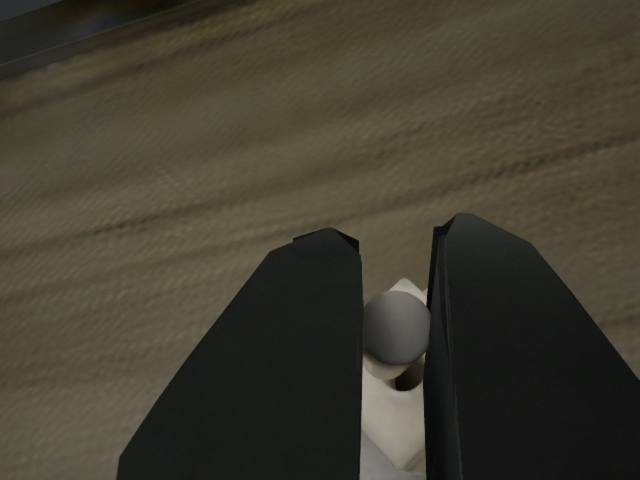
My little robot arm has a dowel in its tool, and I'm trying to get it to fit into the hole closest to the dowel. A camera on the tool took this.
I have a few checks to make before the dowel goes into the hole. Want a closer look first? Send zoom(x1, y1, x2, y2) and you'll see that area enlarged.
zoom(290, 290, 460, 460)
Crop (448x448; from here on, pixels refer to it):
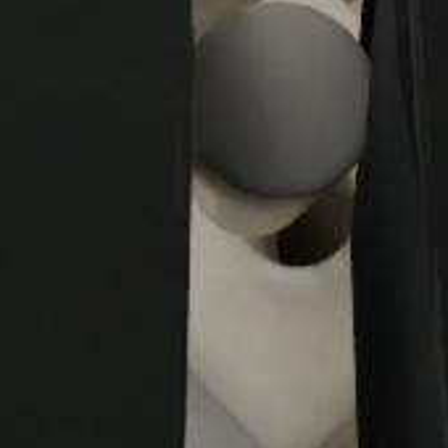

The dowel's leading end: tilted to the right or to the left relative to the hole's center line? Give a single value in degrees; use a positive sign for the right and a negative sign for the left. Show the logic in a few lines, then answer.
Leading end at (250, 174)
30 mm back along its center line: (264, 134)
If it were straight, that would be at (156, 65)
The difference has a component of 102.2 px to the right
At about 16.91 px/mm, that's 102.2 / 16.91 = 6.0 mm
Its top leans asin(6.0 / 30) = 12° that way, so its leading end points to the left
So: -12

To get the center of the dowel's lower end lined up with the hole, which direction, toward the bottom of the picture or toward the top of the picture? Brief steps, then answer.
Leading end at (250, 174), hole at (295, 205)
Gap along the axis ≈ 8.1 mm
Pushed straight in, it lands at (268, 195)
Its miss has a component of 11.8 px toward the top of the picture
Scale that way ≈ 12.53 px/mm
Offset = 11.8 / 12.53 = 0.9 mm
So: Down

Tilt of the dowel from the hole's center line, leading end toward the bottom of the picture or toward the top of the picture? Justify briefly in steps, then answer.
Leading end at (250, 174)
30 mm back along its center line: (264, 134)
If it were straight, that would be at (156, 65)
The difference has a component of 73.5 px toward the bottom of the picture
At about 16.76 px/mm, that's 73.5 / 16.76 = 4.4 mm
Its top leans asin(4.4 / 30) = 8° that way, so its leading end points toward the top of the picture
So: Up
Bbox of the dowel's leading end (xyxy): [188, 112, 311, 237]
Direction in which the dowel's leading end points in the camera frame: [0.08, 0.26, 0.96]
